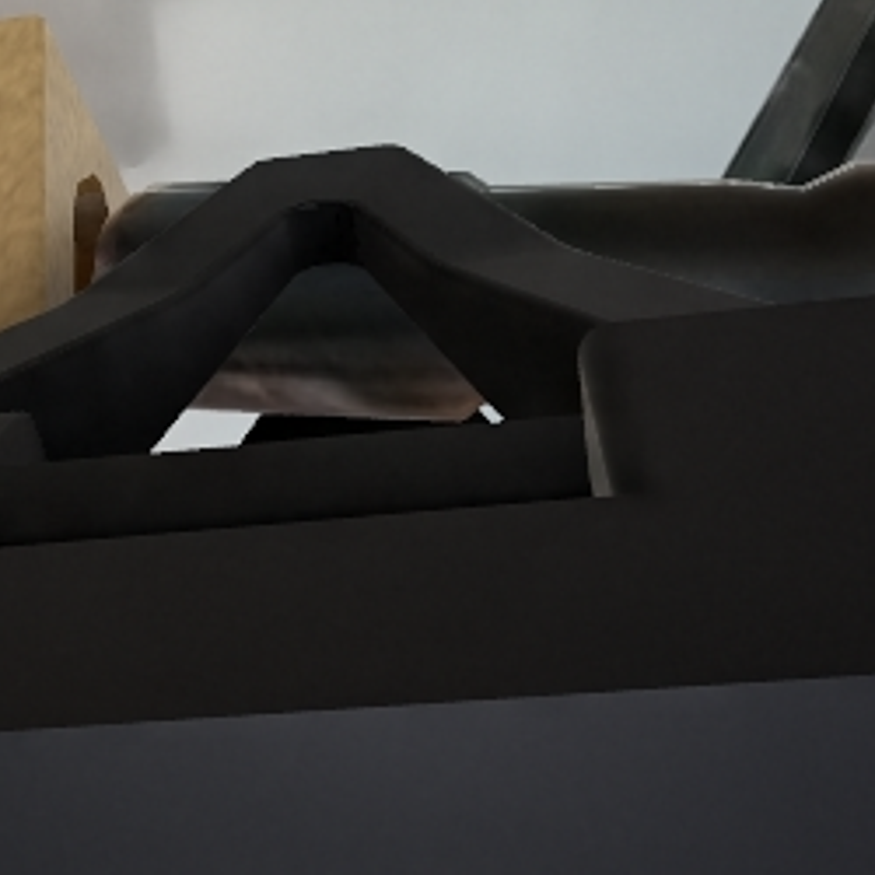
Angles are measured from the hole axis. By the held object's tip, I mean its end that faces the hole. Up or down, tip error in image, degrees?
Up 6.4°

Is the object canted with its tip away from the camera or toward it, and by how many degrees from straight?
Tip away from the camera, 11.5°

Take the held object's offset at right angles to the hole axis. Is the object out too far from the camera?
No
